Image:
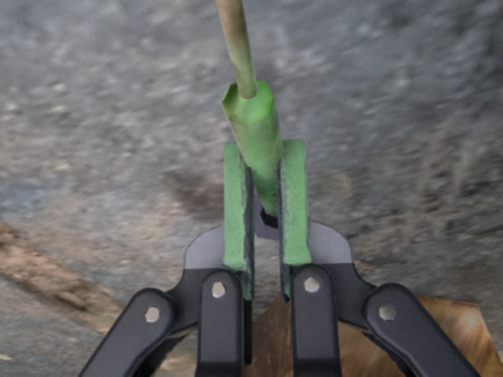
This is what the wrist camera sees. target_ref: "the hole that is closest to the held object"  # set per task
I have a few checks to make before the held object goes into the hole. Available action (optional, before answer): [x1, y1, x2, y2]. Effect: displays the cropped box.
[220, 150, 320, 250]
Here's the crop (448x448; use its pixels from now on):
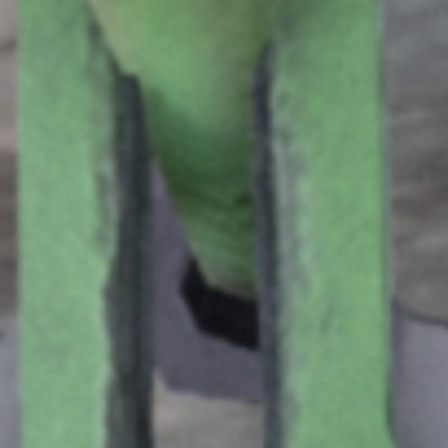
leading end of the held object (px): (254, 241)
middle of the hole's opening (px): (250, 275)
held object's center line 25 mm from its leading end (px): (233, 163)
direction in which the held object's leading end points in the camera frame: [0.13, 0.30, 0.94]
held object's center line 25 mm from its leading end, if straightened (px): (264, 216)
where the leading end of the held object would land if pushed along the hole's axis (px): (253, 243)
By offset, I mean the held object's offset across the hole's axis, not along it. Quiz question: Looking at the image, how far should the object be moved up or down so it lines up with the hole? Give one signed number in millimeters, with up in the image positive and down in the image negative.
-3 mm
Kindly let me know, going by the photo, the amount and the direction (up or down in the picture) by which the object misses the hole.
Up, 3 mm
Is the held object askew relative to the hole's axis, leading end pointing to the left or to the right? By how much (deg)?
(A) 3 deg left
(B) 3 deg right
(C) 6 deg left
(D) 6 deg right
D
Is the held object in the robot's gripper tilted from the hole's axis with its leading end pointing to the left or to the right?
right
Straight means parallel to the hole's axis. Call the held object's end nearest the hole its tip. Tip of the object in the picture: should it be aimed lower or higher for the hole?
higher
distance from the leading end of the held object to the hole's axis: 3 mm
